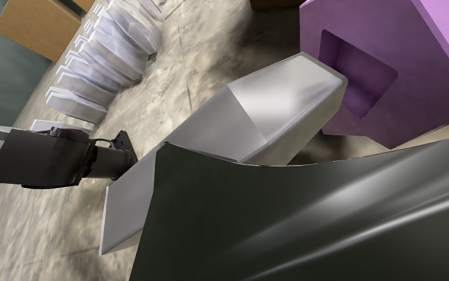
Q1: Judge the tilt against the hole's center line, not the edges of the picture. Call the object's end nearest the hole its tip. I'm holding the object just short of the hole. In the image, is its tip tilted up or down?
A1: Up
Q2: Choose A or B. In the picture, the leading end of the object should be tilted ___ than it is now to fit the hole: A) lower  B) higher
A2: A
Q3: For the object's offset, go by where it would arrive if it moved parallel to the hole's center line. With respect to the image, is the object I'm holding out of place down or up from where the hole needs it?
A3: up
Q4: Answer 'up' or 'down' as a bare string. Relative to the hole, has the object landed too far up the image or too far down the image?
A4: up
